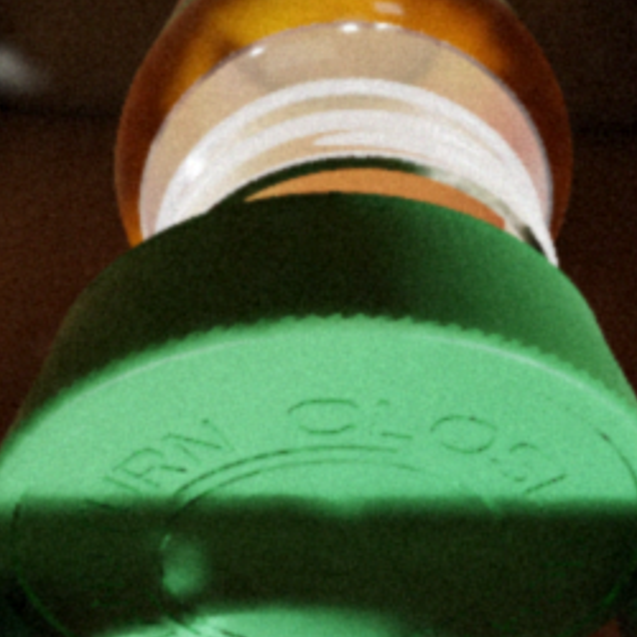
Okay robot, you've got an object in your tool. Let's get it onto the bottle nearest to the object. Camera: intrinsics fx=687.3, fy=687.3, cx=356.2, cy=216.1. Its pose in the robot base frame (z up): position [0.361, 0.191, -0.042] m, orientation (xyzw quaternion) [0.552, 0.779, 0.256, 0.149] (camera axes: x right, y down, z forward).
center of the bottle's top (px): [359, 337]
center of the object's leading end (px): [332, 421]
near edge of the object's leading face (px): [315, 191]
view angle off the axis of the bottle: 44°
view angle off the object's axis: 51°
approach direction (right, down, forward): [-0.05, -0.56, 0.82]
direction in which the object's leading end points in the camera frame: [-0.04, -0.57, 0.82]
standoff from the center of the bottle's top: 17.6 mm
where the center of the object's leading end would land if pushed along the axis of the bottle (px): [329, 324]
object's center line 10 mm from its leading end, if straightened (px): [334, 492]

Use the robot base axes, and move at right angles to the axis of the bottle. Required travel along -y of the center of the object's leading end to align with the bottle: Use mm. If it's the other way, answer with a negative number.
-5.0

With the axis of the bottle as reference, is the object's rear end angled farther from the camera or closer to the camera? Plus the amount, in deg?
0°

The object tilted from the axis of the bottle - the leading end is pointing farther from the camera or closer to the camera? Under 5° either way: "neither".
neither

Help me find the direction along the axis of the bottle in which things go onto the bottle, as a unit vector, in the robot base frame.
[0.00, 0.00, -1.00]

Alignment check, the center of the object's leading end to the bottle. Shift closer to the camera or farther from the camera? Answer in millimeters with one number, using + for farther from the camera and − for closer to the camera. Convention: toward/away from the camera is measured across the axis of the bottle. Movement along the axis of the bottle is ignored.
+2.9

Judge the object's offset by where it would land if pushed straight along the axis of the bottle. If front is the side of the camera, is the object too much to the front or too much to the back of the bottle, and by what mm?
Too much to the front, 2.9 mm.

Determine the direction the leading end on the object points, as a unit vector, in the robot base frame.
[-0.01, 0.01, -1.00]

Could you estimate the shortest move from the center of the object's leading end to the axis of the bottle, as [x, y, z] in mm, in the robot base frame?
[1.1, 5.0, 0.0]
